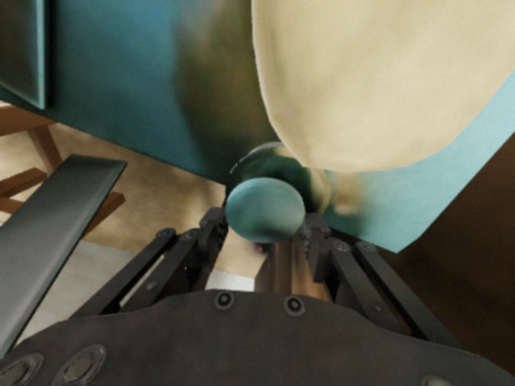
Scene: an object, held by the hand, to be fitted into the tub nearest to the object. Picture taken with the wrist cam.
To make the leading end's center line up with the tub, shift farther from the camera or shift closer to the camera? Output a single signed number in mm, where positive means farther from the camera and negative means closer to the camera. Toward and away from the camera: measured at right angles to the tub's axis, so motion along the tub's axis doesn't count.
+7.1
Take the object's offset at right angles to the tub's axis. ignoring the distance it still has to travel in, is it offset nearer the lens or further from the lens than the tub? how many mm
nearer the lens, 7.1 mm
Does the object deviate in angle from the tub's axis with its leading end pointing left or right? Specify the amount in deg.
Left, 1°
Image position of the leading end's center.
(264, 207)
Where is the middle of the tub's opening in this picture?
(276, 198)
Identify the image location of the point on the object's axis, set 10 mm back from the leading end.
(264, 219)
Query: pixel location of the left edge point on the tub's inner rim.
(230, 197)
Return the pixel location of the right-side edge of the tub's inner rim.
(323, 200)
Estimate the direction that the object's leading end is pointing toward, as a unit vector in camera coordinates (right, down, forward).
[0.07, -0.62, 0.78]
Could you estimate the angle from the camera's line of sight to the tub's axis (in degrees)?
38°
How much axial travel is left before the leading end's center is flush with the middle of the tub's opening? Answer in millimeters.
17.3 mm
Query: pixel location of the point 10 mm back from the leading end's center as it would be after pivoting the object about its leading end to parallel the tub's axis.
(263, 219)
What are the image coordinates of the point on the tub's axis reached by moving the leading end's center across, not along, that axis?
(276, 216)
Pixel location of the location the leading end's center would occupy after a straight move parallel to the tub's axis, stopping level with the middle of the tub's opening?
(266, 190)
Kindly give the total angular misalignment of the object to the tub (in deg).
2°
